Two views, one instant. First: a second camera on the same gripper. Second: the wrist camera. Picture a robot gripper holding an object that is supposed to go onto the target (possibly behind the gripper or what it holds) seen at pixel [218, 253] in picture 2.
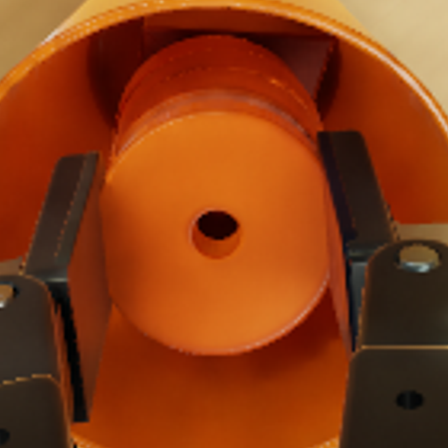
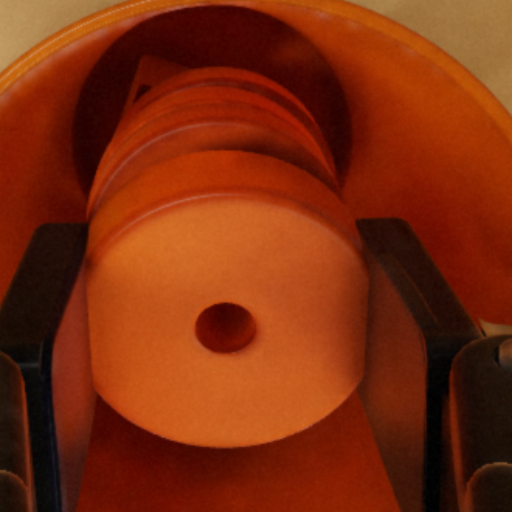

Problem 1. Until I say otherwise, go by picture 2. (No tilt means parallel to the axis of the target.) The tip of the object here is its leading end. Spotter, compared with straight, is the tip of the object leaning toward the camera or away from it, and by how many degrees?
Toward the camera, 13°
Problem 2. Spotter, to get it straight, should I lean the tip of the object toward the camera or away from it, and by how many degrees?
Away from the camera, 13°
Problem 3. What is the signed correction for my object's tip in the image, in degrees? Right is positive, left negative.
-2°
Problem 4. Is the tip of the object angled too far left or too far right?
Too far right
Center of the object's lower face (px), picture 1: (218, 216)
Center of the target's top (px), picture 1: (219, 195)
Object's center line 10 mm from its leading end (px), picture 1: (217, 235)
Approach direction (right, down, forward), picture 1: [-0.04, -0.33, 0.94]
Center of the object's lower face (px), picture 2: (221, 276)
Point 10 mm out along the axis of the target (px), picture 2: (221, 284)
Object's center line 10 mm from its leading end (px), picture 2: (224, 327)
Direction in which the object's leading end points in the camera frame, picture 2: [0.02, -0.37, 0.93]
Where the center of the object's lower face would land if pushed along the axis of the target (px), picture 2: (218, 254)
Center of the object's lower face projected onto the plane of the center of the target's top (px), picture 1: (218, 194)
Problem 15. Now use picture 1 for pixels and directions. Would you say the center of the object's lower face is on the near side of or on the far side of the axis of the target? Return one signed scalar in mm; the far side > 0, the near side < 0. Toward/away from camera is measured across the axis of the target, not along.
-0.1
